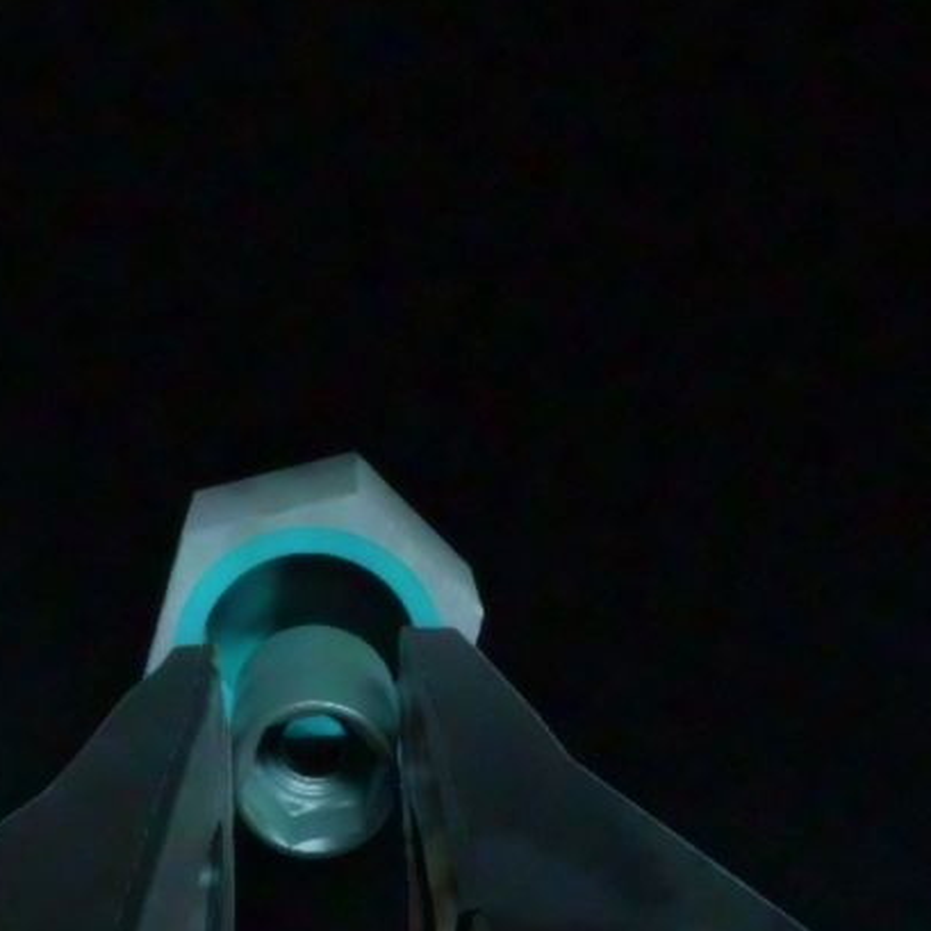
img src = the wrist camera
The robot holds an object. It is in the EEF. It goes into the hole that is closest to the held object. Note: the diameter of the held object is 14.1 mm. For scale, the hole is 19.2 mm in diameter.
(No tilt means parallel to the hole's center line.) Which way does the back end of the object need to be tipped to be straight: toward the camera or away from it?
The back end needs to be tipped toward the camera.
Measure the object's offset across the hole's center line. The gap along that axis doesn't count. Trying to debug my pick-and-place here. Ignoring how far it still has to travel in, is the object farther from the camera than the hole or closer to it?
Farther
